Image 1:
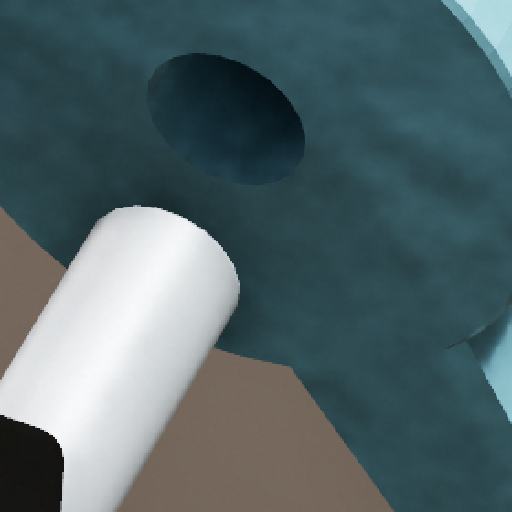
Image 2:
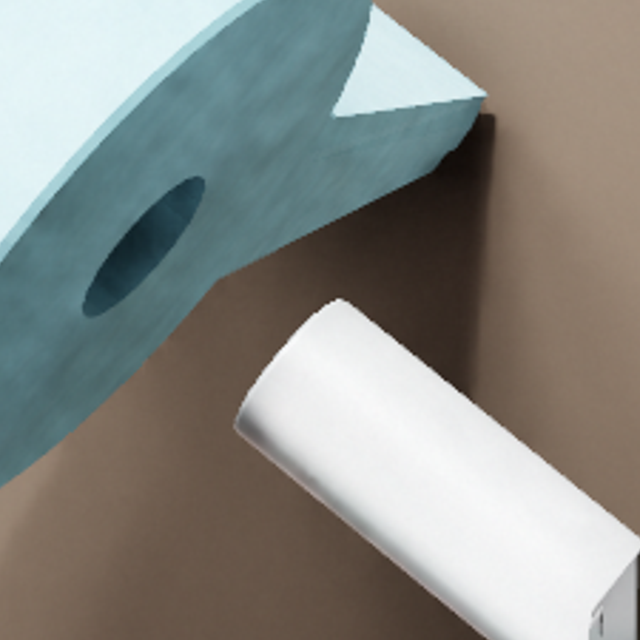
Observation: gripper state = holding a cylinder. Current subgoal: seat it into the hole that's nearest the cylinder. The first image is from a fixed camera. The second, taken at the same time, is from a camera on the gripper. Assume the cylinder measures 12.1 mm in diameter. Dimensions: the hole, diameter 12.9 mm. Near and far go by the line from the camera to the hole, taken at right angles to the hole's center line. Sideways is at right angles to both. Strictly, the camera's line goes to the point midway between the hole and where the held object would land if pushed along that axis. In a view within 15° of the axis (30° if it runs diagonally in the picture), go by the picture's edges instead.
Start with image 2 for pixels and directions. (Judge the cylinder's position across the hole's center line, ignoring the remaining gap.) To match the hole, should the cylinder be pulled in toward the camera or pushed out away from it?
Pulled in

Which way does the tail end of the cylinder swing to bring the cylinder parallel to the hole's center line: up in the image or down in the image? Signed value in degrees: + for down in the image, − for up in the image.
0.2

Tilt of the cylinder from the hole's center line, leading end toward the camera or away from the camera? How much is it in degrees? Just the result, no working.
0.4° toward
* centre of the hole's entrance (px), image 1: [225, 119]
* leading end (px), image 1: [165, 265]
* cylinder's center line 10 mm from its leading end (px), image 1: [112, 355]
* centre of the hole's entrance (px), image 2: [144, 247]
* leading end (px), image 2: [287, 362]
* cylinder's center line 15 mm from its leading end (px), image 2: [447, 493]
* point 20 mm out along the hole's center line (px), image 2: [357, 422]
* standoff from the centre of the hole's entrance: 12.8 mm
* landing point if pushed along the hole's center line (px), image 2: [154, 253]
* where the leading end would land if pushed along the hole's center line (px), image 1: [233, 153]
